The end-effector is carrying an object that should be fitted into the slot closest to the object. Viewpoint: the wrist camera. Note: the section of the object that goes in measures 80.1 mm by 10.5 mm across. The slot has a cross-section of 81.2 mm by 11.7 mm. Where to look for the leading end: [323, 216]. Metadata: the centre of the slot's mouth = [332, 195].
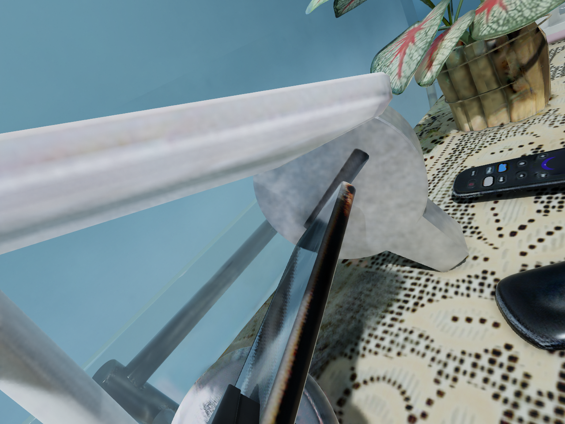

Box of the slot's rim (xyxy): [305, 148, 366, 232]
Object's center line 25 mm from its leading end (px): [315, 239]
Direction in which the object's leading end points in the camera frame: [0.33, -0.61, 0.72]
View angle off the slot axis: 32°
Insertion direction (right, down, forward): [0.29, -0.56, 0.78]
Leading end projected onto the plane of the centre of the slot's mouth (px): [326, 206]
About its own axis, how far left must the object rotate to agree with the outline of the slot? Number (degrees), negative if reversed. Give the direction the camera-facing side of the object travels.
0
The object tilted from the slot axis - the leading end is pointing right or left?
Right
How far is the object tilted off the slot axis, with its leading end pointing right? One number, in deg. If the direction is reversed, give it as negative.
2
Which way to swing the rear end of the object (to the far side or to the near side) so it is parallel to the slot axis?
Near side
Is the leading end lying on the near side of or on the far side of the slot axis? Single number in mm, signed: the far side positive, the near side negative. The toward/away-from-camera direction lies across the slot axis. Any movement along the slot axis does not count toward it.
11.1
